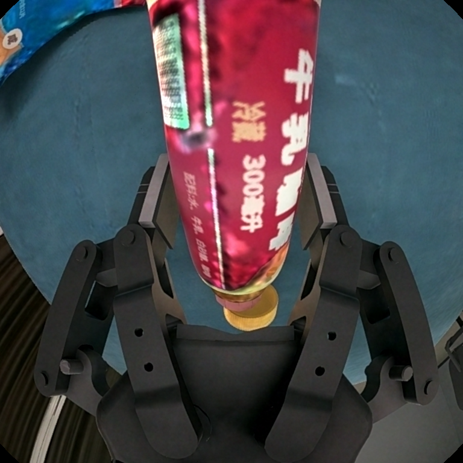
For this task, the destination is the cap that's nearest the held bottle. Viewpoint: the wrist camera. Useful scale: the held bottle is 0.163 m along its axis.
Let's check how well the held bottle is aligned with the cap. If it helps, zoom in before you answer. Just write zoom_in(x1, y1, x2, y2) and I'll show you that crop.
zoom_in(140, 140, 370, 370)
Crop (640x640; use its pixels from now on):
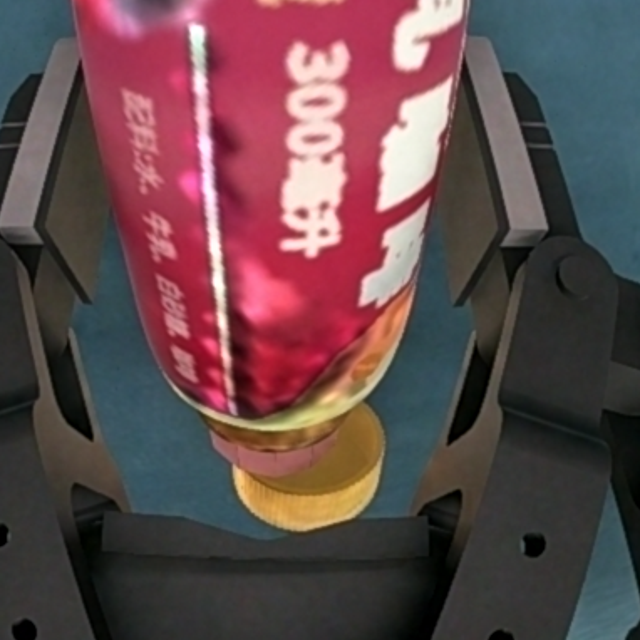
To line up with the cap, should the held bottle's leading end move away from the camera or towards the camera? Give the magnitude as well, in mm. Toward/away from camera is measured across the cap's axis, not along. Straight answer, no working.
2 mm towards
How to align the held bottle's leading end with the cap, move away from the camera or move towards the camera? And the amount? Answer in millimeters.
2 mm towards
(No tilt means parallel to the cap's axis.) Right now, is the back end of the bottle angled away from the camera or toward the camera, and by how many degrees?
Toward the camera, 10.6 degrees
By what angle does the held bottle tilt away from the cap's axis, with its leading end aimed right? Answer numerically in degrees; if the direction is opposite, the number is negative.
-0.8
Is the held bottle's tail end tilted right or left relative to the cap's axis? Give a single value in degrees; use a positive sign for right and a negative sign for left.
0.8
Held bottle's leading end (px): (273, 418)
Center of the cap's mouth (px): (307, 434)
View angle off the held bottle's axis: 32.9°
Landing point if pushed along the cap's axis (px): (274, 429)
